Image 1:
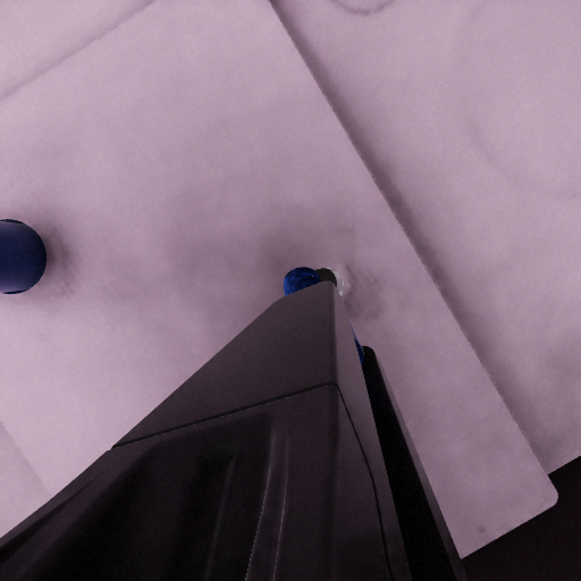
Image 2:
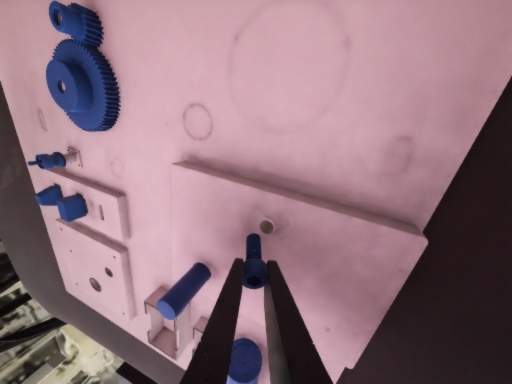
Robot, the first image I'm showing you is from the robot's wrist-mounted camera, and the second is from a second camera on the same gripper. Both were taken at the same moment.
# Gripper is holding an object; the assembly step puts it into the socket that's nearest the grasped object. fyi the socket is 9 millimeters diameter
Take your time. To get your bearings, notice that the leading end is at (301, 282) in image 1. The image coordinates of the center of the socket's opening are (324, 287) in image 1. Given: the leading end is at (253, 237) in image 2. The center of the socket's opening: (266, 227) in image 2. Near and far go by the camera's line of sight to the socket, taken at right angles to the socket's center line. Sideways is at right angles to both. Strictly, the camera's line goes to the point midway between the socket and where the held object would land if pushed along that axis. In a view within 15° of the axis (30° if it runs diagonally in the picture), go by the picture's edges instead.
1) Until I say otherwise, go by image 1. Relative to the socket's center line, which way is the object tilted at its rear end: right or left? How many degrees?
Right, 6°
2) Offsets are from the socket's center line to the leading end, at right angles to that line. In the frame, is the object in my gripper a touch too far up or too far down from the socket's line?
up
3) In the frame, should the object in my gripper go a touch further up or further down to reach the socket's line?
down
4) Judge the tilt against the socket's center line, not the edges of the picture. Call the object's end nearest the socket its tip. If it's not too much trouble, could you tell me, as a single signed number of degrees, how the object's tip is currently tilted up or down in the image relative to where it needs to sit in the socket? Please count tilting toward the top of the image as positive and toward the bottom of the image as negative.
+25°
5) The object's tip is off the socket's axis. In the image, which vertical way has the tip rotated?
Up
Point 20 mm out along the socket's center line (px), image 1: (332, 294)
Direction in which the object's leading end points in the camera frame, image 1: [-0.12, -0.48, 0.87]
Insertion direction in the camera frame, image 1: [-0.01, -0.08, 1.00]
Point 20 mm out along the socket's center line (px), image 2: (253, 245)
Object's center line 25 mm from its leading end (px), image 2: (254, 275)
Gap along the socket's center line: 0.009 m
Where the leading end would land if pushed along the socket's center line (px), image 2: (259, 230)
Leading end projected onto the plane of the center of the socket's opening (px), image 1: (300, 280)
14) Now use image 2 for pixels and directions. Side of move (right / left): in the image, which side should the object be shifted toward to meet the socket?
Right
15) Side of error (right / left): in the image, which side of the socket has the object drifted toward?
Left
